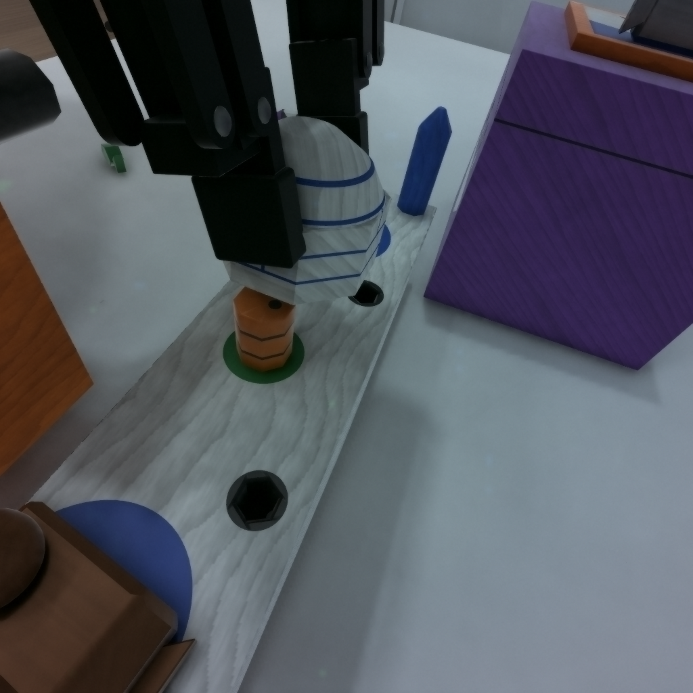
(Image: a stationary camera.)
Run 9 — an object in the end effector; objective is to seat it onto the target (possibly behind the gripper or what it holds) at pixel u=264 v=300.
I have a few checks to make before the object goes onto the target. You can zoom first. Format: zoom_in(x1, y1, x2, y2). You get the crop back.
zoom_in(140, 60, 480, 400)
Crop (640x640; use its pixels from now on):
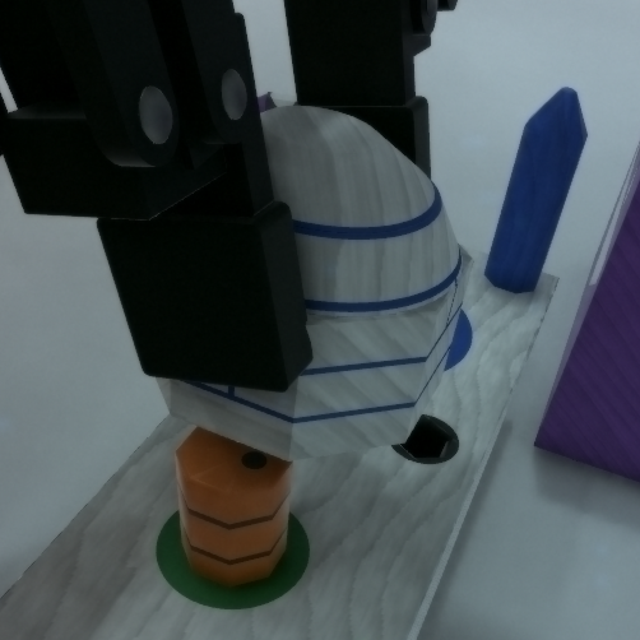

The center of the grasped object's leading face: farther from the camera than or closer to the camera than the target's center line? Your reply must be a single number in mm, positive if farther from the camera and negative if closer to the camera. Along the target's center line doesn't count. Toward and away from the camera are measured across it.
+8

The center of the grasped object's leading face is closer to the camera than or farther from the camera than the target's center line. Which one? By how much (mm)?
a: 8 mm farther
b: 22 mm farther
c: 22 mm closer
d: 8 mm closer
a

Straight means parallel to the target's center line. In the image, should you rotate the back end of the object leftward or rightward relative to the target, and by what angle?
Leftward, 2°

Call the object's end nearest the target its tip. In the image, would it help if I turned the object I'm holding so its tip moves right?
Yes

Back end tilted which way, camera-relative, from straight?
Away from the camera.

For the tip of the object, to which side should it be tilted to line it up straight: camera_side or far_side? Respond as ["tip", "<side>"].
["tip", "far_side"]

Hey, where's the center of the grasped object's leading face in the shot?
(295, 365)

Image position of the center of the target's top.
(235, 452)

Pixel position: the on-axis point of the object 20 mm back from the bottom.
(311, 224)

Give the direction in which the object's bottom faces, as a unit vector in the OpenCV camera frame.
[-0.18, 0.68, 0.71]

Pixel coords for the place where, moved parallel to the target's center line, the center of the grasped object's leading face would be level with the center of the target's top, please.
(291, 416)

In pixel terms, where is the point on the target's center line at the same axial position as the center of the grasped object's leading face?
(235, 400)

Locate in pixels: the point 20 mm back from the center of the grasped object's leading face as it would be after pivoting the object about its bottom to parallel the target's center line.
(305, 228)
